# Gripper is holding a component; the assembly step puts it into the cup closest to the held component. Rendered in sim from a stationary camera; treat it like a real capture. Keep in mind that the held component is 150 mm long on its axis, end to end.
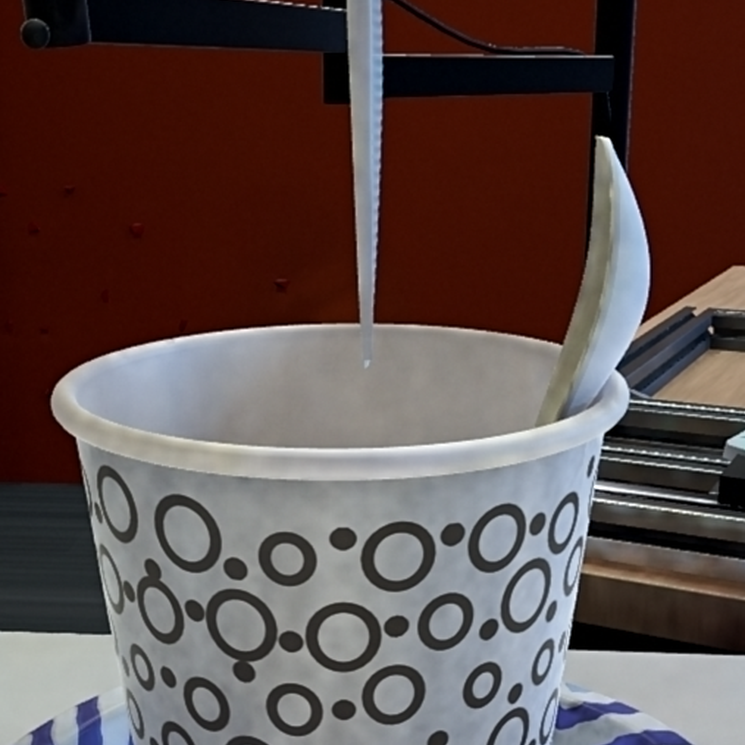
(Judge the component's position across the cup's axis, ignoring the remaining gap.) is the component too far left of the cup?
no
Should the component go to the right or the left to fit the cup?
It should go to the left.
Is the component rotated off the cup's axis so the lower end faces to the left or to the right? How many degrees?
1° right
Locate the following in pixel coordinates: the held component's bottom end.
[367, 365]
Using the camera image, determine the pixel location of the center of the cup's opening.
[336, 375]
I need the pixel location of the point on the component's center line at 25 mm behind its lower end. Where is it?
[363, 203]
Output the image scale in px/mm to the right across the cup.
6.3
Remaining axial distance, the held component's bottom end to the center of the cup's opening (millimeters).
1.5 mm
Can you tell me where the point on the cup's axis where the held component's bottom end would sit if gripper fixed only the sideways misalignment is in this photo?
[336, 365]
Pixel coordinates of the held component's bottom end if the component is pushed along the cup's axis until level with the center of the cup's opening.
[367, 375]
